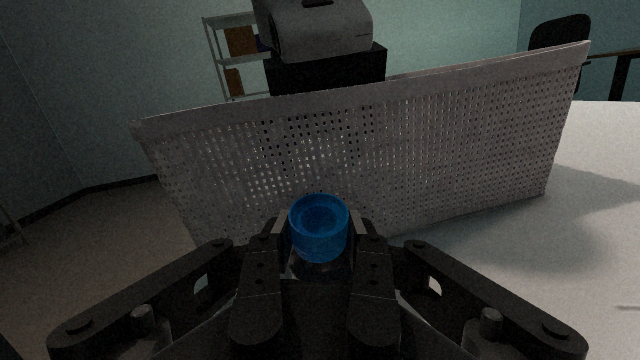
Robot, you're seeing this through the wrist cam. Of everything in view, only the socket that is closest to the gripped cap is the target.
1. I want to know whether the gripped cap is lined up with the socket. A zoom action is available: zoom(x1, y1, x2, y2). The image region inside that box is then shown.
zoom(250, 170, 390, 310)
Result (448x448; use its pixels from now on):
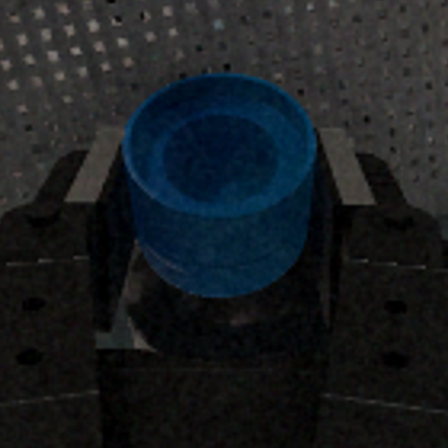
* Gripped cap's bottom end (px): (223,225)
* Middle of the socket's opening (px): (260,264)
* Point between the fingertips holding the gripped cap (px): (221,186)
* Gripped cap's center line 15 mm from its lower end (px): (221,173)
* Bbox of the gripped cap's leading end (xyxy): [137, 160, 306, 301]
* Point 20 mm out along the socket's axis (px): (245,179)
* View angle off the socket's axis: 53°
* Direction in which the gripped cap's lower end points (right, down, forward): [0.02, 0.77, 0.63]
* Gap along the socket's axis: 13.3 mm
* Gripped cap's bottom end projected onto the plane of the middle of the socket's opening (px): (234,281)
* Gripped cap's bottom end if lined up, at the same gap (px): (250,208)

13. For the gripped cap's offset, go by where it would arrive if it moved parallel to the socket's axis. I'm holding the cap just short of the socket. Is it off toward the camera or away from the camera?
It's off toward the camera.

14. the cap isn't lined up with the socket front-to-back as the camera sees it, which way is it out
forward, toward the camera

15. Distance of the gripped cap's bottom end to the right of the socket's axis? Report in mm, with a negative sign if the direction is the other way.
-5.8

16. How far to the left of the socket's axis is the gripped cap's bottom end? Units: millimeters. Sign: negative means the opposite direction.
5.8

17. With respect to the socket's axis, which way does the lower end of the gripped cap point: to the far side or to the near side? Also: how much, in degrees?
19° to the far side

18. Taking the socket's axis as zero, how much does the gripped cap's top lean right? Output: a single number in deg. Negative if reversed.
6

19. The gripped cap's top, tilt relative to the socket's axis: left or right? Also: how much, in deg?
6° right
